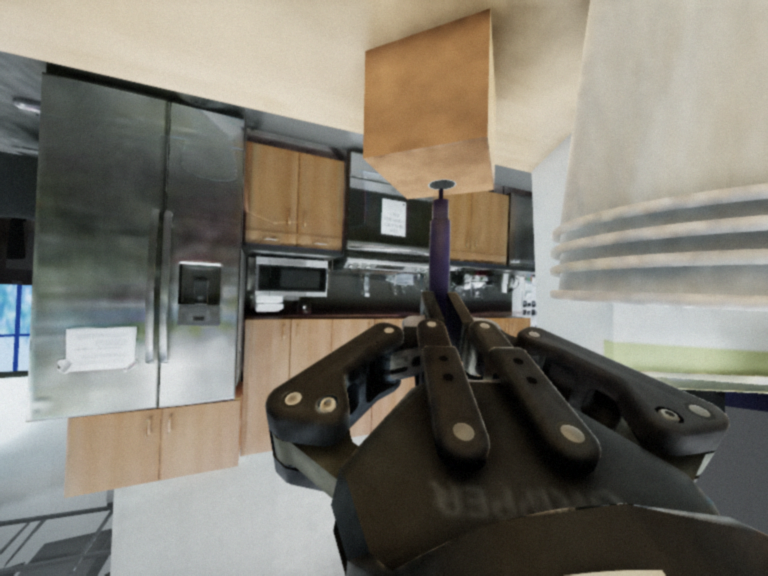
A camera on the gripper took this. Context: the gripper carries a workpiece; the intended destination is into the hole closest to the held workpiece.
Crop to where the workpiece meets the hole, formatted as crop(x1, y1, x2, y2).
crop(390, 150, 520, 280)
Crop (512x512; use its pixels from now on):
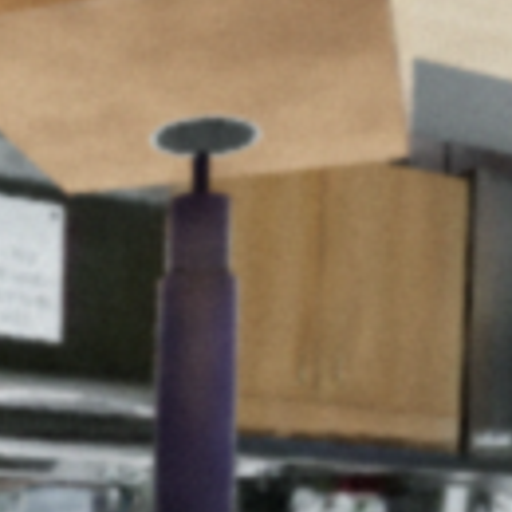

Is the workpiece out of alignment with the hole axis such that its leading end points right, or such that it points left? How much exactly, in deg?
0 degrees

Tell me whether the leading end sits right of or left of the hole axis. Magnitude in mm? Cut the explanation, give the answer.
0.5 mm left

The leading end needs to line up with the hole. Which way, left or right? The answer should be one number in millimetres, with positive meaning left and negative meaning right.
-0.5

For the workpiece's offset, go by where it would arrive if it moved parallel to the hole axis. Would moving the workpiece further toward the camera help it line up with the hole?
Yes

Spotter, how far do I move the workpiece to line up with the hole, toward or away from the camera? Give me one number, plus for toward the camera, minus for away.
+3.3 mm
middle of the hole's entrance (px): (204,137)
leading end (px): (201,150)
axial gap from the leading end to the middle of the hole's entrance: 0.7 mm
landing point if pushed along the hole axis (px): (201,145)
